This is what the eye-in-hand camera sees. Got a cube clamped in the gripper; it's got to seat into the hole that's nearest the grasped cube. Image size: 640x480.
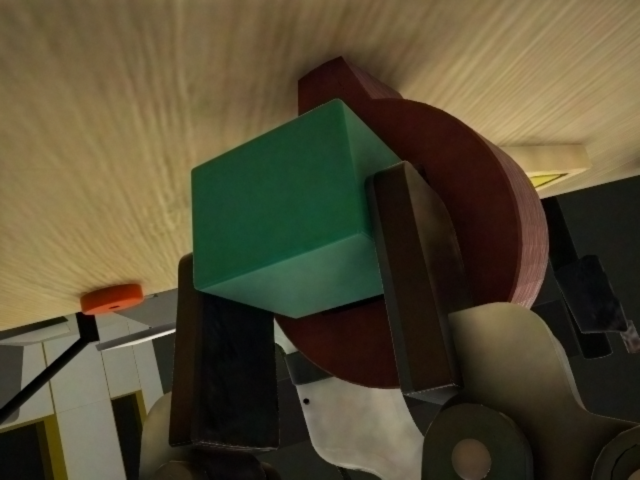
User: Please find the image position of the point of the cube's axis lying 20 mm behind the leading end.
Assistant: [301, 217]
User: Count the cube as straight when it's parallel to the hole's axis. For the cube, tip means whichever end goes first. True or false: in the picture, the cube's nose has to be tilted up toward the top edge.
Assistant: True
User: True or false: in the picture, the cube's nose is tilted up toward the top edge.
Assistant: False
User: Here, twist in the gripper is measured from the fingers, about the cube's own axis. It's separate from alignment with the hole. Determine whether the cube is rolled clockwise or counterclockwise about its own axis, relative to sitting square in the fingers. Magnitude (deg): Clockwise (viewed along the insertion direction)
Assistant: 1° clockwise
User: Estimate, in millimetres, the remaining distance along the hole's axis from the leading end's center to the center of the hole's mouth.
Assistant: 8.6 mm
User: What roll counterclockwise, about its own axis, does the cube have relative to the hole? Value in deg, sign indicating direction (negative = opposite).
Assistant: 0
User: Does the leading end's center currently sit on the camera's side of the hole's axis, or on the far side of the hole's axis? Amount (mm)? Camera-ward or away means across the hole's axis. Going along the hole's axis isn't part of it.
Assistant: 0.1 mm to the camera's side
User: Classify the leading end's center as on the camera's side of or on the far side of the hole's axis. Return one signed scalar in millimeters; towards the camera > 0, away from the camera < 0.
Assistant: 0.1
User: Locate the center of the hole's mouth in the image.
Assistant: [369, 243]
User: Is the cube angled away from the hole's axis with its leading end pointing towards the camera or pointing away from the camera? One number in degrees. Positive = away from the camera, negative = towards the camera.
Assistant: -2
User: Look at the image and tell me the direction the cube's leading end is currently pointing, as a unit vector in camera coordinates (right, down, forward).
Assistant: [0.52, 0.28, 0.80]
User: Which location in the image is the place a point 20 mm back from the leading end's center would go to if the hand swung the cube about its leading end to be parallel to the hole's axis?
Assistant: [303, 246]
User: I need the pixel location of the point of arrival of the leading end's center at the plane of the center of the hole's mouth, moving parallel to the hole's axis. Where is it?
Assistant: [370, 246]
